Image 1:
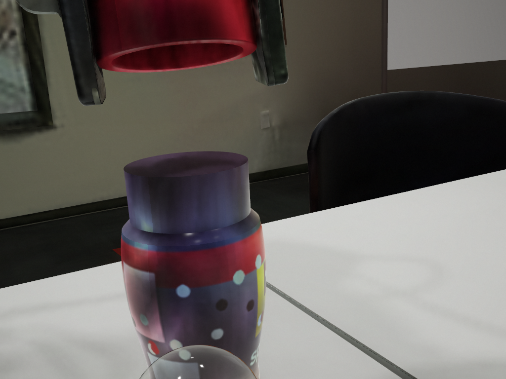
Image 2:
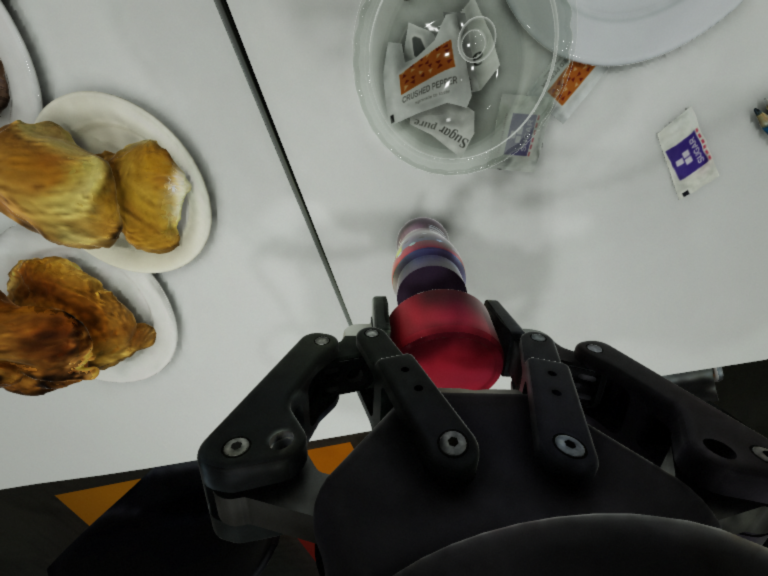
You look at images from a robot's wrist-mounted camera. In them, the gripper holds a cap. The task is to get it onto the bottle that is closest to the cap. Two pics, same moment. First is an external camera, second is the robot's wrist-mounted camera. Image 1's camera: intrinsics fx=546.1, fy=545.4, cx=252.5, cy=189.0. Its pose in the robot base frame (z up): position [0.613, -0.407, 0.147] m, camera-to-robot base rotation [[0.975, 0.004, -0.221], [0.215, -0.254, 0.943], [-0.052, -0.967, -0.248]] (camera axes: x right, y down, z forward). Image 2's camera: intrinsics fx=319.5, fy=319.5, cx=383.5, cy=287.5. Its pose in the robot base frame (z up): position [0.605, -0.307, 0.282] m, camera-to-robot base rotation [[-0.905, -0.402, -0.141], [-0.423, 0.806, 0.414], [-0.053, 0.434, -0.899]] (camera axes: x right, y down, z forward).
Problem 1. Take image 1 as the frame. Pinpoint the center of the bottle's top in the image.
(186, 162)
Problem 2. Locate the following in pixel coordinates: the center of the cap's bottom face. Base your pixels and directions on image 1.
(178, 58)
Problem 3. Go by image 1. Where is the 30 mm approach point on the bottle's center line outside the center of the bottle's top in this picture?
(179, 72)
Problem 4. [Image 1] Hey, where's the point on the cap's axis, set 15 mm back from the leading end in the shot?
(172, 11)
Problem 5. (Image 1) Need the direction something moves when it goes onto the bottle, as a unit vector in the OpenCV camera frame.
[0.05, 0.97, 0.25]
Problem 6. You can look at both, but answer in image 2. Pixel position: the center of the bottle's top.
(431, 297)
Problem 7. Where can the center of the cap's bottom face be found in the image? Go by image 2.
(437, 329)
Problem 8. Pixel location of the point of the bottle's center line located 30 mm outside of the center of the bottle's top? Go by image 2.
(436, 324)
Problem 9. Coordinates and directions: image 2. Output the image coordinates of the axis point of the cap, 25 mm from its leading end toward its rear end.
(443, 368)
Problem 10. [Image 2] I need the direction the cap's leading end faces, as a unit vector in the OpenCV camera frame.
[0.01, -0.59, 0.80]
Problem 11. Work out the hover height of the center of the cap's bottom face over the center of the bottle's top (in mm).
34.6 mm
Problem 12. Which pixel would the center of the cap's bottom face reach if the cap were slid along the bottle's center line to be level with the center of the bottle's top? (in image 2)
(431, 297)
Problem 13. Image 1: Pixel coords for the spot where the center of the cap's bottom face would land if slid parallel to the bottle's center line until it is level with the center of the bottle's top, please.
(187, 162)
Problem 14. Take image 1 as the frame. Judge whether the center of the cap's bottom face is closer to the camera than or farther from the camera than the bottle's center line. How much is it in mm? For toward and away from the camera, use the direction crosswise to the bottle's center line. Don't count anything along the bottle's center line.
Closer, 0.3 mm
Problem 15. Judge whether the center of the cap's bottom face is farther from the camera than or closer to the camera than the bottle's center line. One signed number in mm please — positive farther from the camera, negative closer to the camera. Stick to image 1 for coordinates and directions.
-0.3
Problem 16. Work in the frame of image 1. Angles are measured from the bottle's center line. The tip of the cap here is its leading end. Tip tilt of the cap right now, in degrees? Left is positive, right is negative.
-3°
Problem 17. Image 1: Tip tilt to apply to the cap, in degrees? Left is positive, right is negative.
+3°
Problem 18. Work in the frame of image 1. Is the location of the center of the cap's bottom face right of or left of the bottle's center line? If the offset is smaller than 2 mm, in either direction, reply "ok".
ok
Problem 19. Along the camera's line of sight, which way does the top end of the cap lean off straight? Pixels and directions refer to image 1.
Away from the camera
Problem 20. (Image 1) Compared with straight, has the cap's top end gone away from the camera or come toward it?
Away
